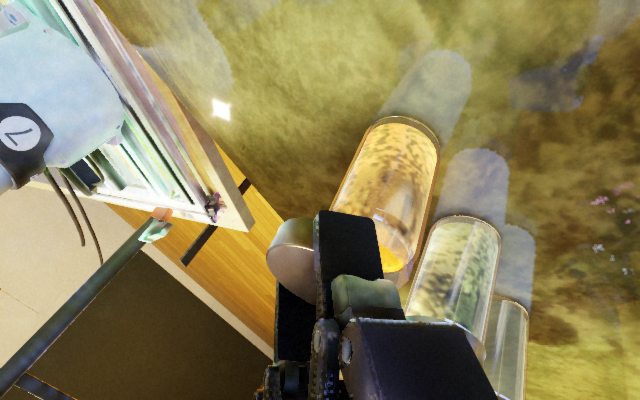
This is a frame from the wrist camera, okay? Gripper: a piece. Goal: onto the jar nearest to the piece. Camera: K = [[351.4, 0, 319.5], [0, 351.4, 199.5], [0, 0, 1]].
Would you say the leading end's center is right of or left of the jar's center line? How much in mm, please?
left, 14 mm
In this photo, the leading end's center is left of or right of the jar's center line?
left
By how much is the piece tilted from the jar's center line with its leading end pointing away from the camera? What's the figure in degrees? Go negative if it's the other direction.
1
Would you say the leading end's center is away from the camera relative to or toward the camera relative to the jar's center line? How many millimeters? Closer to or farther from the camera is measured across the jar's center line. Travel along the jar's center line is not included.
0 mm
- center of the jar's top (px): [360, 263]
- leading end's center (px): [327, 255]
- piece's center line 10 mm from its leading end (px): [317, 275]
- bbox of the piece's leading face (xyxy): [277, 217, 382, 289]
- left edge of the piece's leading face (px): [277, 232]
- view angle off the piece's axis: 60 deg
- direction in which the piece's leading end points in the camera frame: [0.40, -0.69, 0.61]
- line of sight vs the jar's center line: 59 deg
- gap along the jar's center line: 4 mm
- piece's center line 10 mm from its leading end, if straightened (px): [317, 275]
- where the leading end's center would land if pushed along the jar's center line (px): [331, 248]
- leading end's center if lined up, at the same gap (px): [357, 271]
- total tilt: 1 deg
